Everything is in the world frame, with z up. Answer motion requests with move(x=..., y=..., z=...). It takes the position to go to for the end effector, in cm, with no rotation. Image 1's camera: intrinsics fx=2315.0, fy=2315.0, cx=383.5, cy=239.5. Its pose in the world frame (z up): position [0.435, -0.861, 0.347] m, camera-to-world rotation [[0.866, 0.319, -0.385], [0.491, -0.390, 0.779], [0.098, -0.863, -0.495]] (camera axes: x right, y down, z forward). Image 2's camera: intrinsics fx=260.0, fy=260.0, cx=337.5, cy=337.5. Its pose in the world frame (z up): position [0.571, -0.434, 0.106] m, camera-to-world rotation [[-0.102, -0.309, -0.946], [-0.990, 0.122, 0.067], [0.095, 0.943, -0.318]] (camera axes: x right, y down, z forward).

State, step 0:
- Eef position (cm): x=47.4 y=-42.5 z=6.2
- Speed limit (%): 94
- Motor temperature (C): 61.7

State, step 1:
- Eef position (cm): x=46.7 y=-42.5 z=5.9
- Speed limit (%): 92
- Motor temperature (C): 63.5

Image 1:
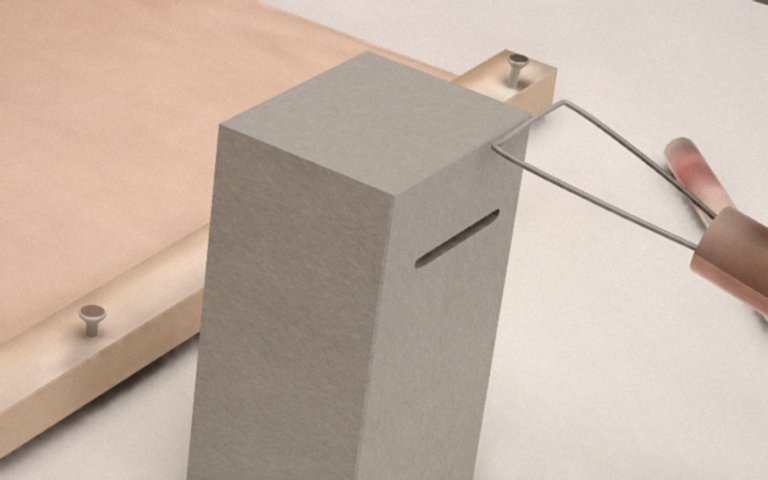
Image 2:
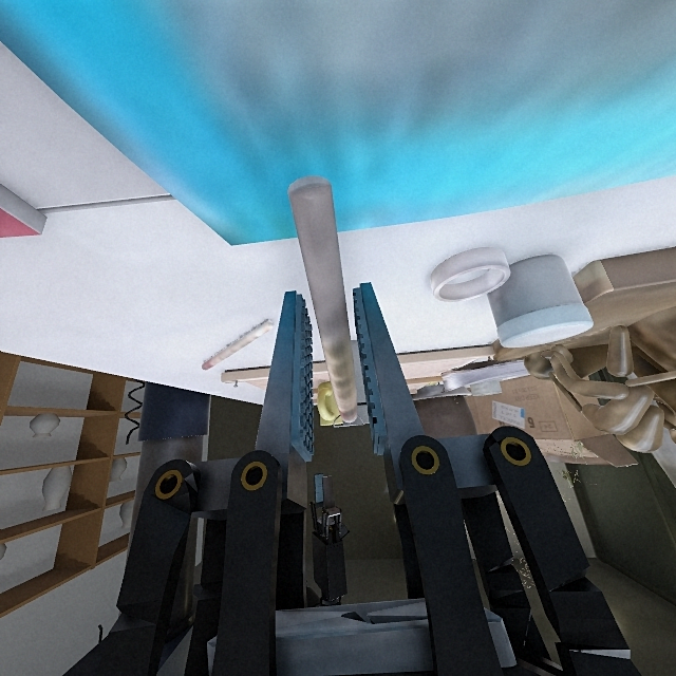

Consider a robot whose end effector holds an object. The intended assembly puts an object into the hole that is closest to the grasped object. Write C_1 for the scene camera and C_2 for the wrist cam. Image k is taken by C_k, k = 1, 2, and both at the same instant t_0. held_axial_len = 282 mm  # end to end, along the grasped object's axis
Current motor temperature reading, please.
63.5 C

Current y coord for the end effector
-42.5

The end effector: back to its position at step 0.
move(x=47.4, y=-42.5, z=6.2)

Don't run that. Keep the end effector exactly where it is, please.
move(x=46.7, y=-42.5, z=5.9)
